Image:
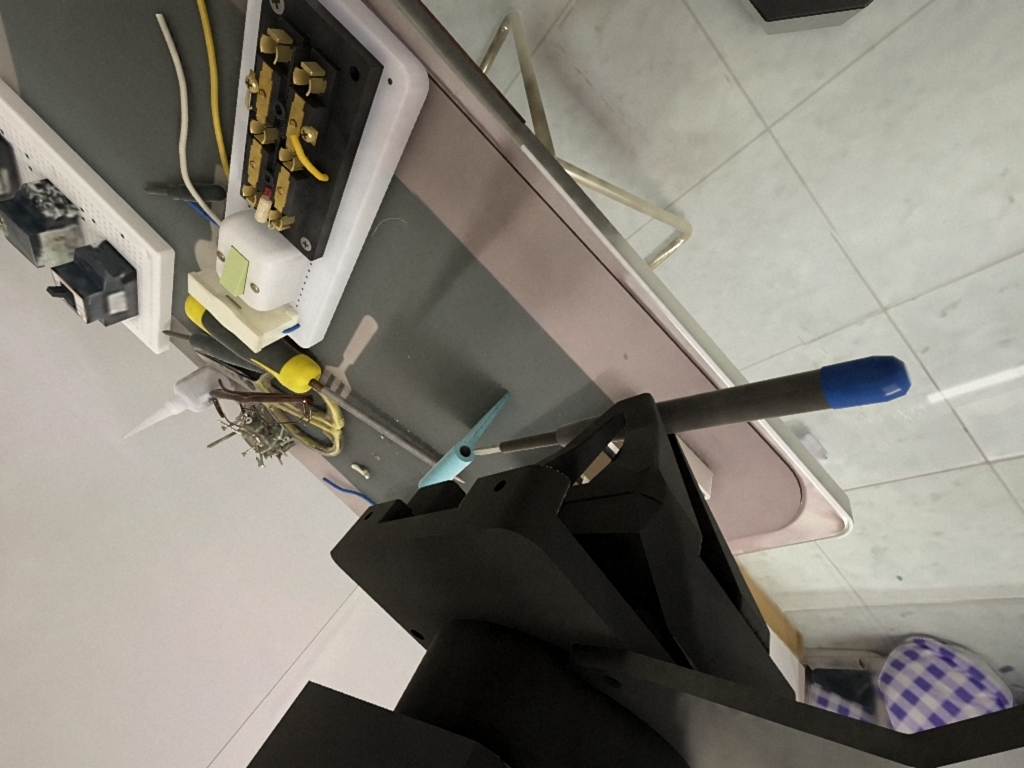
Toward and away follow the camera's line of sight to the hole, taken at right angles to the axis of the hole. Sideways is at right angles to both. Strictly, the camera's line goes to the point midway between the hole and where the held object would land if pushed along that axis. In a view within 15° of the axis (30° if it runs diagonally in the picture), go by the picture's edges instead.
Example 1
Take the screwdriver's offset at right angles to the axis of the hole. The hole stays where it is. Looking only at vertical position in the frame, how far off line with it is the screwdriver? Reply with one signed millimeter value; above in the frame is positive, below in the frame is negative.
-3.7 mm

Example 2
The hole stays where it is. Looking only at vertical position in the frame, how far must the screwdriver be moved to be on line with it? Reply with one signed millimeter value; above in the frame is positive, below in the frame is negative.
+3.7 mm

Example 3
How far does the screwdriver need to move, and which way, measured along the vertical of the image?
3.7 mm toward the top

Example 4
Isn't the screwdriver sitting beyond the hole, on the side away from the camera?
Yes

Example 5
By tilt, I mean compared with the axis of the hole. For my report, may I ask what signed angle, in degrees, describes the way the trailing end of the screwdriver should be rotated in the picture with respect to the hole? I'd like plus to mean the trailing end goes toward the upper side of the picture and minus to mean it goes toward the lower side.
+17.2°

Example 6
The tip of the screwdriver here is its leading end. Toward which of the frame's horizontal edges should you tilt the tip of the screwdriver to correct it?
Toward the bottom edge

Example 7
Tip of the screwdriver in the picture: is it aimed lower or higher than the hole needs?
higher
